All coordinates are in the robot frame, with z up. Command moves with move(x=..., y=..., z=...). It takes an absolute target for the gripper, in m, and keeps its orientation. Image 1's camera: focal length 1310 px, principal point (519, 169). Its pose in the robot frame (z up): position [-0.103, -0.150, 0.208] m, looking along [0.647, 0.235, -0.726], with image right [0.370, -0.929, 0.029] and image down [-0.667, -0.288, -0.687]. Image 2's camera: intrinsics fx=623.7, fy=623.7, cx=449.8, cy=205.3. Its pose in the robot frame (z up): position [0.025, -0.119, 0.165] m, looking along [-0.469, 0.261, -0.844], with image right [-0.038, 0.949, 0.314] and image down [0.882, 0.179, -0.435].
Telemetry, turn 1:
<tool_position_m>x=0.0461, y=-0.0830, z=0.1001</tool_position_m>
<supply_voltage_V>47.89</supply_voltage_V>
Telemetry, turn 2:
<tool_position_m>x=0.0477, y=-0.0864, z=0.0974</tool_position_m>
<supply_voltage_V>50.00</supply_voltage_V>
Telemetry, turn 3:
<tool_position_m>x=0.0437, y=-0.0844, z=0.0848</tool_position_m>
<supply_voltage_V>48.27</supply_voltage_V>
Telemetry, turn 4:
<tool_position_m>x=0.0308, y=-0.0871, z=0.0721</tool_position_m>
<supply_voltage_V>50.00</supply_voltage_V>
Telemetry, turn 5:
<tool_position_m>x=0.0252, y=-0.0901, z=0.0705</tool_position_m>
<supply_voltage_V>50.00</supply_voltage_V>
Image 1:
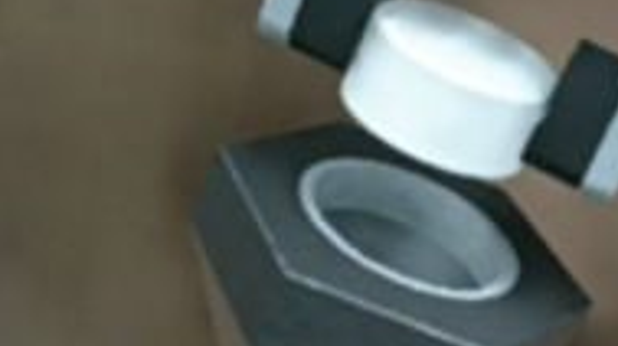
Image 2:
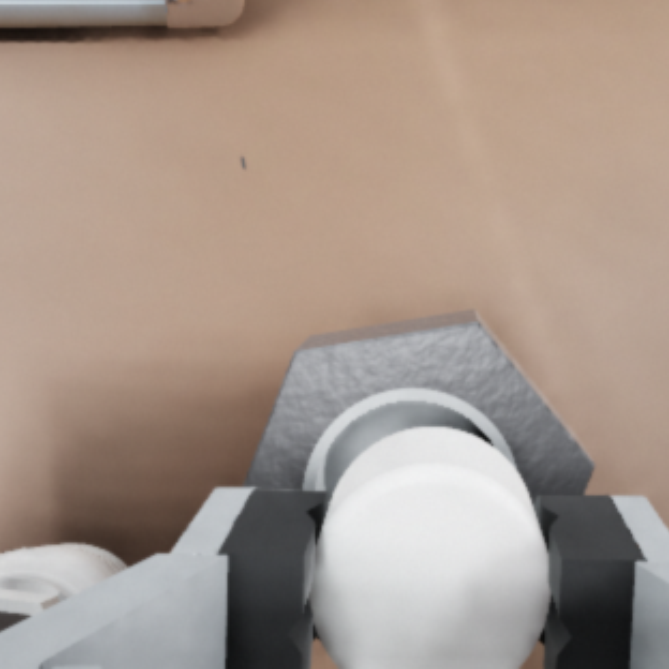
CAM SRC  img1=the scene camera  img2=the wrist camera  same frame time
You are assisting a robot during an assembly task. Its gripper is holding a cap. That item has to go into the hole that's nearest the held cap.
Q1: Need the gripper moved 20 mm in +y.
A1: move(x=0.0252, y=-0.0701, z=0.0705)
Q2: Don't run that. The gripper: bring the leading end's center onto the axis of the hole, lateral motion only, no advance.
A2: move(x=0.0289, y=-0.0928, z=0.0677)
